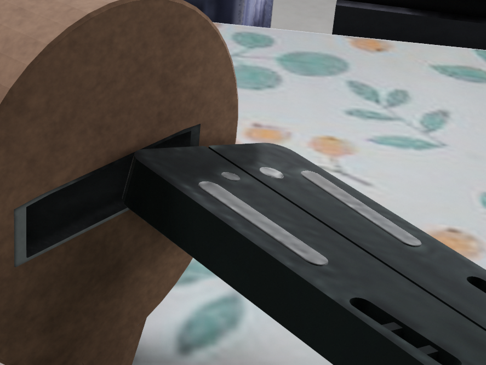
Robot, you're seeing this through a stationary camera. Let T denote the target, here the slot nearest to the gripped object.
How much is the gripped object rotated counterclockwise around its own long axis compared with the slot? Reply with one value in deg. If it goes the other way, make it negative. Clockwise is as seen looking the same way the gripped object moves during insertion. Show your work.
Across its leading end, its midline runs from (193, 188) to (206, 145)
Matched to the slot, that would run from (197, 187) to (201, 146)
So it's rolled about 13° clockwise
Final answer: -13

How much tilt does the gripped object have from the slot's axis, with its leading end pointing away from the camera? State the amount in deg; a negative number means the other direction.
6

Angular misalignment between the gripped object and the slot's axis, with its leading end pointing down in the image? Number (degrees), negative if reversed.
-7

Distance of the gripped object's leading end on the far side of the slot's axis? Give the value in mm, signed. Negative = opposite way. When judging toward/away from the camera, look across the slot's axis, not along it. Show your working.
Leading end at (199, 167), slot at (113, 190)
Gap along the axis ≈ 5.7 mm
Pushed straight in, it lands at (184, 160)
Its miss has a component of 50.3 px away from the camera
Scale that way ≈ 2.07 px/mm
Offset = 50.3 / 2.07 = 24.3 mm
Final answer: 24.3
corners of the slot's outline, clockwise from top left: (26, 205), (191, 129), (187, 177), (26, 258)
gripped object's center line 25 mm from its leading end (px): (258, 207)
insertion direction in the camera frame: [-0.76, -0.35, 0.55]
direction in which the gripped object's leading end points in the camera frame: [-0.64, -0.43, 0.63]
